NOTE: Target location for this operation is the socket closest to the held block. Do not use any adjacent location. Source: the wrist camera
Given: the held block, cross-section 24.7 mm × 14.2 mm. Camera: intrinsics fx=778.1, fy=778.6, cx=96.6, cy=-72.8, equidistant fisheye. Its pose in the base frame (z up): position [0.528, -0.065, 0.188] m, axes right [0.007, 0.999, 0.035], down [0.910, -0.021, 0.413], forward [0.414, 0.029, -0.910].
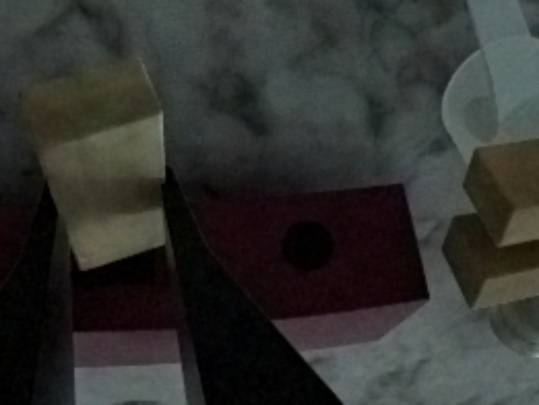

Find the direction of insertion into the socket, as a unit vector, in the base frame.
[0.93, 0.00, -0.37]
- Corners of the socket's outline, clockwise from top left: (67, 234), (160, 231), (164, 283), (68, 286)
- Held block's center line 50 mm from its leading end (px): (100, 158)
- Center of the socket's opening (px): (115, 258)
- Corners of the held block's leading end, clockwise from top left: (65, 226), (151, 199), (168, 244), (80, 272)

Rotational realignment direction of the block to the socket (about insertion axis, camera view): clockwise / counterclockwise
clockwise

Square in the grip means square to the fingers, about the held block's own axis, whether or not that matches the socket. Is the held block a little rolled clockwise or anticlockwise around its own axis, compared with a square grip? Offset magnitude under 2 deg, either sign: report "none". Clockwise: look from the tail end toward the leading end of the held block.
Anticlockwise

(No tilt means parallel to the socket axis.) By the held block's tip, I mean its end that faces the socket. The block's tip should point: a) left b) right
a
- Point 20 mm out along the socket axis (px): (117, 234)

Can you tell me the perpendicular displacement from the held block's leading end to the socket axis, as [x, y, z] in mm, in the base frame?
[0.7, 0.0, 1.8]
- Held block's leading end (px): (116, 235)
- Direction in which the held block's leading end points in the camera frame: [0.09, 0.67, 0.73]

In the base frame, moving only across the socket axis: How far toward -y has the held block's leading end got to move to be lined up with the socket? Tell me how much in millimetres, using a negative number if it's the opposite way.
0.0
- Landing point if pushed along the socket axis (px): (115, 252)

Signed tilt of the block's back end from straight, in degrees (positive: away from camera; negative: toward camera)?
-2°

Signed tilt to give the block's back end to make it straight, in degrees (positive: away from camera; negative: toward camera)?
+2°
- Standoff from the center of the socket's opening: 13.7 mm

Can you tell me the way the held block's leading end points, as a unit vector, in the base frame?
[0.92, 0.10, -0.39]
